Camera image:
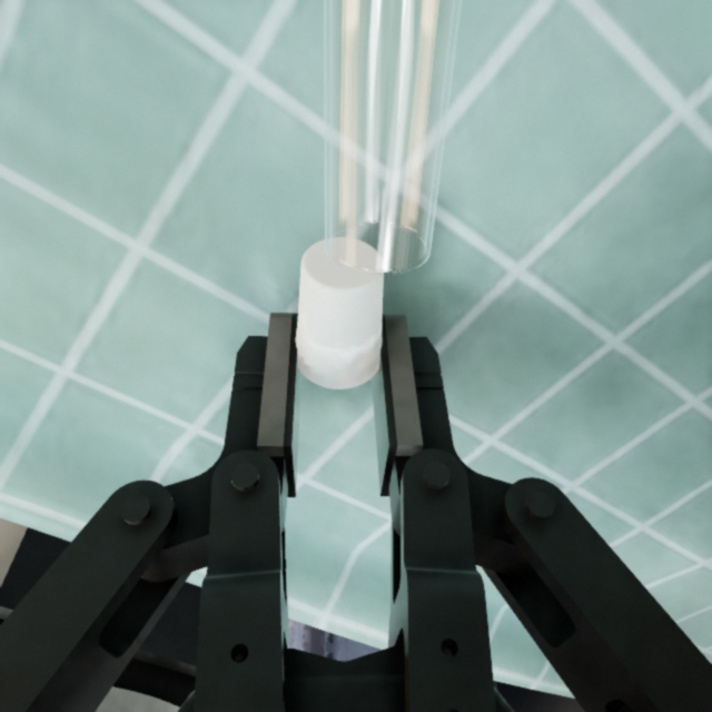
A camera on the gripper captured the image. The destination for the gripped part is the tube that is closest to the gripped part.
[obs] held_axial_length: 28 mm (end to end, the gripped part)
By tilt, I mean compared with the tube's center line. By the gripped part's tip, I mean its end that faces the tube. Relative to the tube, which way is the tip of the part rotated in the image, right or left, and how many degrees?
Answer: Right, 2 degrees
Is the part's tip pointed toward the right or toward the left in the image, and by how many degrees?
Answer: Toward the right, 2°
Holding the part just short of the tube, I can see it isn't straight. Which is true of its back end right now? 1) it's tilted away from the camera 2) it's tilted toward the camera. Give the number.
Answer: 1
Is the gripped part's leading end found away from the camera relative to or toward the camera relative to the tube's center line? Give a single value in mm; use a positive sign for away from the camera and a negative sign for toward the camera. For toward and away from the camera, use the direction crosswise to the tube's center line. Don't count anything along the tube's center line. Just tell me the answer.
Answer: -0.2
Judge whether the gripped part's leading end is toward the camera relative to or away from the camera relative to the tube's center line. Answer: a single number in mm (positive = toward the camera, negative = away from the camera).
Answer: 0.2
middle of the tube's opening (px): [377, 248]
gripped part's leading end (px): [342, 261]
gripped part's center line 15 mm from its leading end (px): [340, 315]
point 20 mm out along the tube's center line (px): [372, 333]
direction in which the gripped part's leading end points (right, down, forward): [0.05, -0.64, -0.77]
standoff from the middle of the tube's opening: 3.1 mm
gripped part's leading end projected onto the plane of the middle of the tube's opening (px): [343, 247]
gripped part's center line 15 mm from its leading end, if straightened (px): [341, 325]
